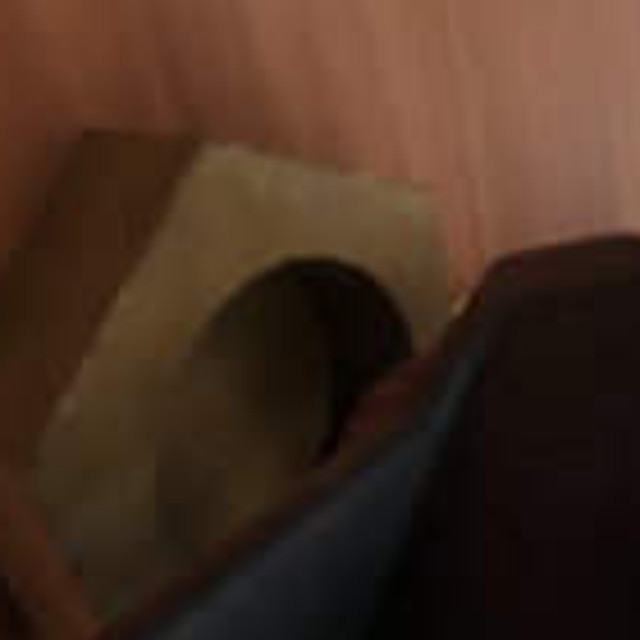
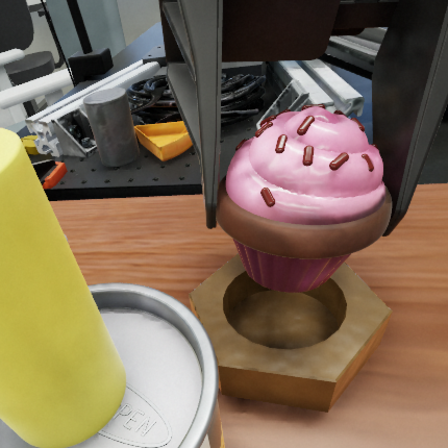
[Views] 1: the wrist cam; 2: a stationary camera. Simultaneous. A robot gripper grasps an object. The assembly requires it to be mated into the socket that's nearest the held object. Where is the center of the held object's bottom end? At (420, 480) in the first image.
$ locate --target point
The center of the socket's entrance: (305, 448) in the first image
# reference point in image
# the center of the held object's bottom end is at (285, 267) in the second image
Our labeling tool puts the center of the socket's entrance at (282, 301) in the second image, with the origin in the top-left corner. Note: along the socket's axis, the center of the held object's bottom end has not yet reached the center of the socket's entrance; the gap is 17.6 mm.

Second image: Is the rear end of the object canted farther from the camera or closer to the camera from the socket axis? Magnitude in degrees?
farther, 5°

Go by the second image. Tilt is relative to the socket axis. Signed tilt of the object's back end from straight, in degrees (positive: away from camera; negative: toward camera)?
+5°

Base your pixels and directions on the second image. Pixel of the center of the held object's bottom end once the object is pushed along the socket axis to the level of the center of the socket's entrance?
(283, 301)

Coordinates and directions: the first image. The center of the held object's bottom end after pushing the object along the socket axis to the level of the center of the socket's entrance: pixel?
(305, 444)

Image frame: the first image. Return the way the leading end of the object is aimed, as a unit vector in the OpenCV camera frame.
[-0.68, -0.27, 0.68]

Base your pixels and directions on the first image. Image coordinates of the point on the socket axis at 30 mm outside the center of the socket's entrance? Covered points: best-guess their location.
(515, 514)

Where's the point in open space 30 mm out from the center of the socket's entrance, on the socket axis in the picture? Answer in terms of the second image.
(286, 238)

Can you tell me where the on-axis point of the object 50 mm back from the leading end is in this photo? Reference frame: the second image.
(314, 112)

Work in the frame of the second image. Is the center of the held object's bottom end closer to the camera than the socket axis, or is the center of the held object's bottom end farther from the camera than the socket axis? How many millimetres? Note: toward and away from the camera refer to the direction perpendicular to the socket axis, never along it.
closer, 0.2 mm

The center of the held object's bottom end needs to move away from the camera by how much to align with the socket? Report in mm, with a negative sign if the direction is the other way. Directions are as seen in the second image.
0.2
